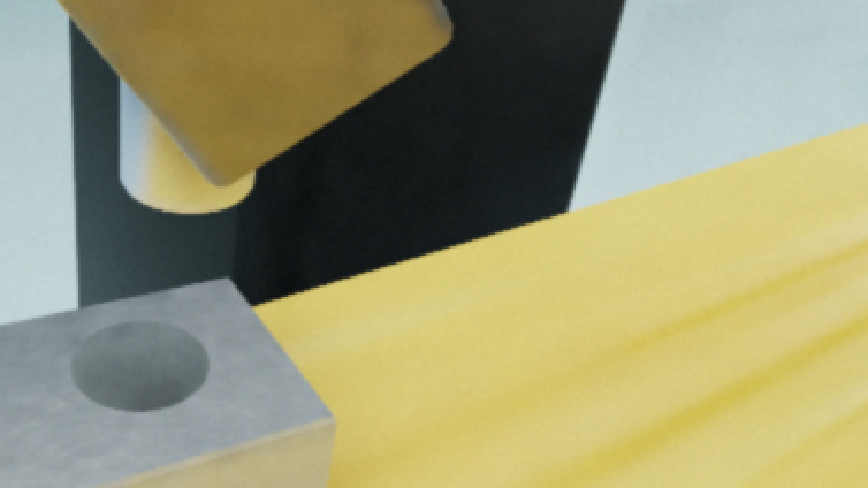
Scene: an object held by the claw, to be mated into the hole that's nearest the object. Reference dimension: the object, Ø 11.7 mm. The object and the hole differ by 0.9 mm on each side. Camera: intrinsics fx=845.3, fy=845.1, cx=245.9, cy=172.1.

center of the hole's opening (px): (140, 363)
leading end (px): (187, 181)
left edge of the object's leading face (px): (120, 179)
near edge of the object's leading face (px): (188, 215)
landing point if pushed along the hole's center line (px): (180, 362)
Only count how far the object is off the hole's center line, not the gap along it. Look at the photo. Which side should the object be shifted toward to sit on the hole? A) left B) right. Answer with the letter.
A
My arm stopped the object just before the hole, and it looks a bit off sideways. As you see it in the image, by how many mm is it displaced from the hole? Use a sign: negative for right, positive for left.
-3.9 mm
